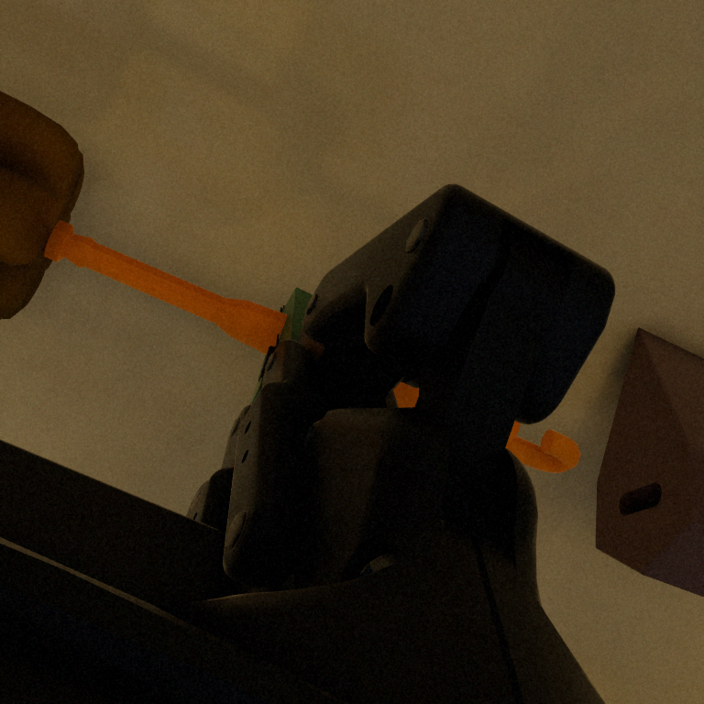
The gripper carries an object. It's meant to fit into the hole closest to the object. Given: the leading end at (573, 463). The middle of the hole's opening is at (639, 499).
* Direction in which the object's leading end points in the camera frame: [0.88, 0.39, 0.27]
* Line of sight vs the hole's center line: 51 degrees
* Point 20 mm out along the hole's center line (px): (586, 478)
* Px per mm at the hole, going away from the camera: 2.3
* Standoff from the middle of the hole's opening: 27.1 mm
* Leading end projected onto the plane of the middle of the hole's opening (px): (646, 492)
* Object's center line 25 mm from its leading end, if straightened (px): (501, 434)

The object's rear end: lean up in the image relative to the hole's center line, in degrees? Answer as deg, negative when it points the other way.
1

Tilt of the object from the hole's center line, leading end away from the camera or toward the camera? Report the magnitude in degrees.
Away, 1 degree

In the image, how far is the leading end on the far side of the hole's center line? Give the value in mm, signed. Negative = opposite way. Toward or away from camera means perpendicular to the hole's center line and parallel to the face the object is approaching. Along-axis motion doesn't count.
-1.6

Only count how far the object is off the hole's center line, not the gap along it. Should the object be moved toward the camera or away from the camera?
away from the camera
